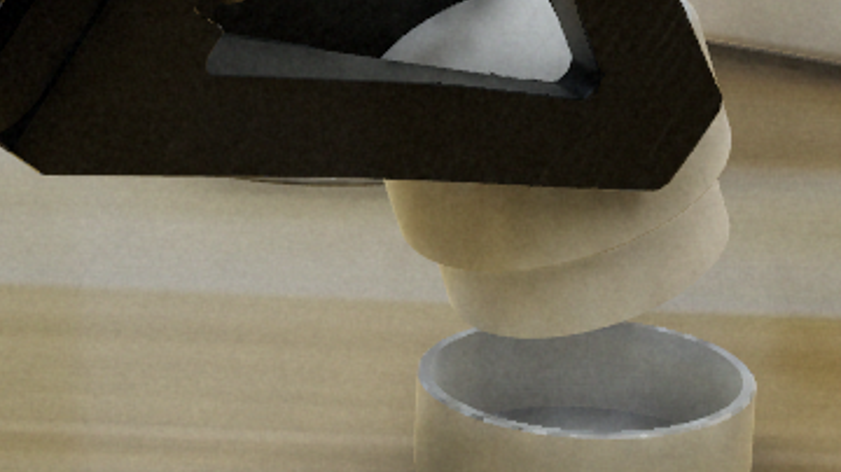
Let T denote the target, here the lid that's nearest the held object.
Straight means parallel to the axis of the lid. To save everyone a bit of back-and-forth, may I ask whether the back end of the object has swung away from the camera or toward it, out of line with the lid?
Toward

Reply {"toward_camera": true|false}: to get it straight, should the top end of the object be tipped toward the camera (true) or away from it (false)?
{"toward_camera": false}

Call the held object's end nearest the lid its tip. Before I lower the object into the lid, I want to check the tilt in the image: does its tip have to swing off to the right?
No

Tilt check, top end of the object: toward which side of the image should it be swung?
Right

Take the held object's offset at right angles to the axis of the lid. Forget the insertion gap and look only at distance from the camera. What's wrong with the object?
Too far from the camera.
